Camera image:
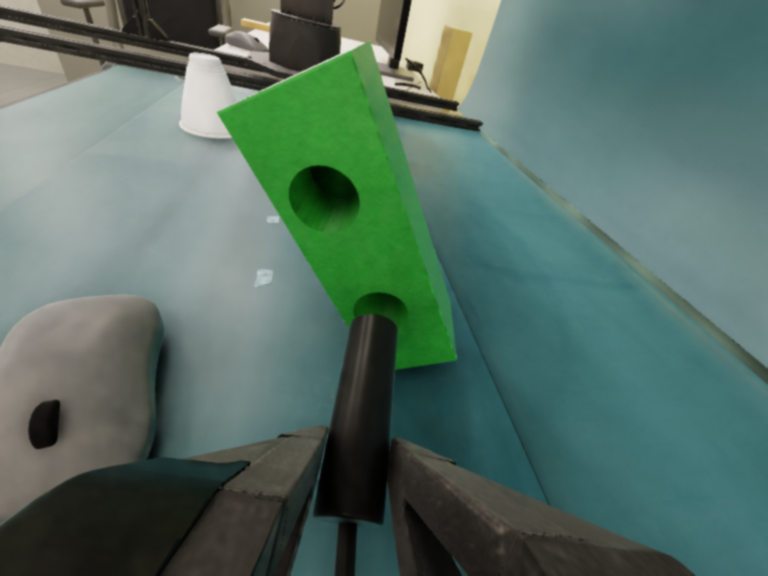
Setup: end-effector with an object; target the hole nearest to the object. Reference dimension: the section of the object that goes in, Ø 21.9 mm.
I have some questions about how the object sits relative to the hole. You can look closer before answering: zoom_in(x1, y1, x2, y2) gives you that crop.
zoom_in(190, 250, 500, 560)
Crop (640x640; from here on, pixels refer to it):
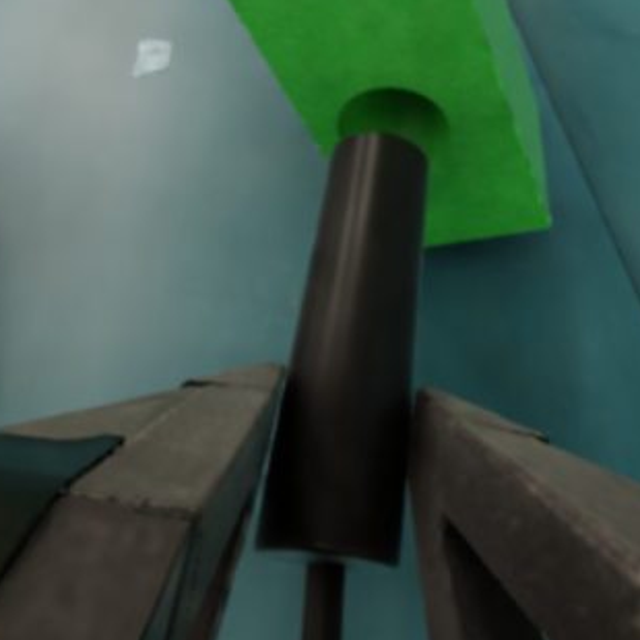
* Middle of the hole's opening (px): (393, 130)
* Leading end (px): (379, 160)
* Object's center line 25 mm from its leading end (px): (365, 266)
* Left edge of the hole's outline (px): (336, 123)
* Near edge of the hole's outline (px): (399, 88)
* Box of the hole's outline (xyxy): [336, 87, 449, 168]
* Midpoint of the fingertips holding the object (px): (347, 393)
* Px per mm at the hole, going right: 4.1
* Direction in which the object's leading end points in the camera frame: [0.09, -0.74, 0.67]
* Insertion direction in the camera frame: [0.08, -0.64, 0.76]
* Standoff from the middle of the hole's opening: 16.0 mm
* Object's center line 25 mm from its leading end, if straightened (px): (366, 257)
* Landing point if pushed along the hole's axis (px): (386, 111)
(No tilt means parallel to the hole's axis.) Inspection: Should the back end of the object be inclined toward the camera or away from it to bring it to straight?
The back end should be inclined 8° toward the camera.
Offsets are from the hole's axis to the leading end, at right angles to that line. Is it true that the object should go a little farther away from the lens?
Yes
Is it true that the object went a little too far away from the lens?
No
